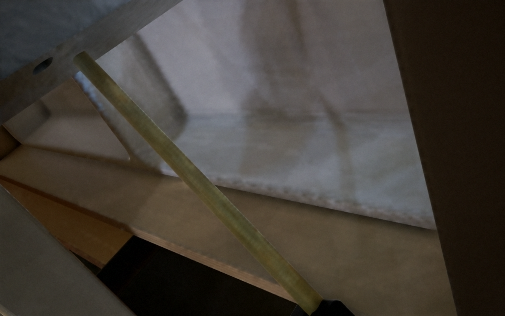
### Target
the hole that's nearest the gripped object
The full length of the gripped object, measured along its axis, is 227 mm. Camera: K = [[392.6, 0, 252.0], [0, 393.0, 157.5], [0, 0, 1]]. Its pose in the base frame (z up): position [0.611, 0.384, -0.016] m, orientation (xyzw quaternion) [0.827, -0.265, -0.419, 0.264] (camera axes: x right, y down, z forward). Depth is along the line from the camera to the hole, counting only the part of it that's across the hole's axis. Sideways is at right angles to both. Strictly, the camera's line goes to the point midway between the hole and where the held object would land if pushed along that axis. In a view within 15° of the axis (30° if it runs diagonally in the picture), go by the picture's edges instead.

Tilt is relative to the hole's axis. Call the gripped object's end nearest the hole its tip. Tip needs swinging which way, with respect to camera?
Toward the camera.
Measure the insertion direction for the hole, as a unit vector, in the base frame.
[0.00, 1.00, 0.00]
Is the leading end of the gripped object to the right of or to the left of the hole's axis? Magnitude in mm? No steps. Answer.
right, 7.8 mm
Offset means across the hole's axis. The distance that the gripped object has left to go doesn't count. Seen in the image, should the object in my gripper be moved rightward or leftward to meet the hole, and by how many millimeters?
Leftward, 7.8 mm
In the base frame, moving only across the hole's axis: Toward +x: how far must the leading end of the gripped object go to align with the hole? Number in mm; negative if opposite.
4.3
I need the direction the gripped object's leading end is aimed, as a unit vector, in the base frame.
[-0.08, 1.00, -0.05]
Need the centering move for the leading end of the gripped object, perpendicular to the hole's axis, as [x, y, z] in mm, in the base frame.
[4.3, 0.0, 10.1]
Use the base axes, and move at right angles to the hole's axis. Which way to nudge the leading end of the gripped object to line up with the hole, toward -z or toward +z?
+z
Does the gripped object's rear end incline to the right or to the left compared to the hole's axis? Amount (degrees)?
left, 1°
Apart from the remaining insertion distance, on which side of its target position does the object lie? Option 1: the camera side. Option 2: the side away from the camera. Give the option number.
2
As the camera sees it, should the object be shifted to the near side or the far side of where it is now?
the near side
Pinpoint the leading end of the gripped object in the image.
(79, 56)
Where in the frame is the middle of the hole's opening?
(42, 66)
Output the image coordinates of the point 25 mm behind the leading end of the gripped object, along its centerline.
(147, 128)
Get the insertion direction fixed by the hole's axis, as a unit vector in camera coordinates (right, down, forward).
[-0.66, -0.72, -0.21]
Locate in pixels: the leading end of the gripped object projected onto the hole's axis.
(48, 71)
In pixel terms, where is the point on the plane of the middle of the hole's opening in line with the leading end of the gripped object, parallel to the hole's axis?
(74, 51)
